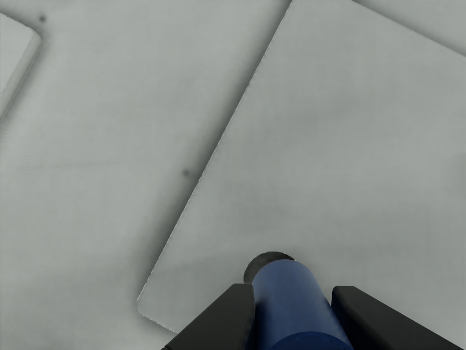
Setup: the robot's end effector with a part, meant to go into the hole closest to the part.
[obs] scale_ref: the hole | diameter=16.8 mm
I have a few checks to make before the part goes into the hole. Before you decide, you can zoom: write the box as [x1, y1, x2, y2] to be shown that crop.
[180, 160, 370, 350]
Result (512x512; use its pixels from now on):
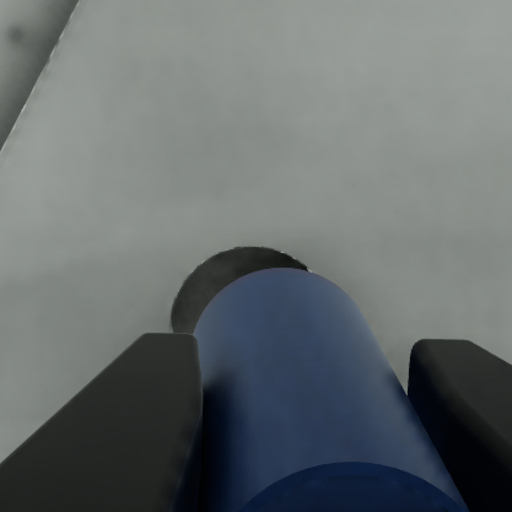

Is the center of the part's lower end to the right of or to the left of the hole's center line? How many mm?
1 mm right

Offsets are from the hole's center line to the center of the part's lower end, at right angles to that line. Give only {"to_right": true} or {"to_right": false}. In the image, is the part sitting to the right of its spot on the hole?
{"to_right": true}

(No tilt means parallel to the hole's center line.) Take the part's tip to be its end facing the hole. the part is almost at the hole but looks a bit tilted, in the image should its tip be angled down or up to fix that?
its tip should be angled down.

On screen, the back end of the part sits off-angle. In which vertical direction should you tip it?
Up

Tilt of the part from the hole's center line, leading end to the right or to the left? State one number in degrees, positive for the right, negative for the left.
-1

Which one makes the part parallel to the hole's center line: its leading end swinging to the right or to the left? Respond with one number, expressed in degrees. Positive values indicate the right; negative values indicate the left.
1

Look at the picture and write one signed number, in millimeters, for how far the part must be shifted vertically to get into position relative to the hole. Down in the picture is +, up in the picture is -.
+1 mm
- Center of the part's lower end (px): (281, 356)
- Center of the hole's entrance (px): (252, 329)
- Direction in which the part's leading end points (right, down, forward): [0.01, -0.06, 1.00]

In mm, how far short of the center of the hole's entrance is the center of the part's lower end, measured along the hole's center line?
Hard to tell from nearly end-on: about 18 to 34 mm. A look from the side would help.
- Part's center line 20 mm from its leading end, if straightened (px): (301, 401)
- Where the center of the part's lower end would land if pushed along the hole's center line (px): (265, 321)
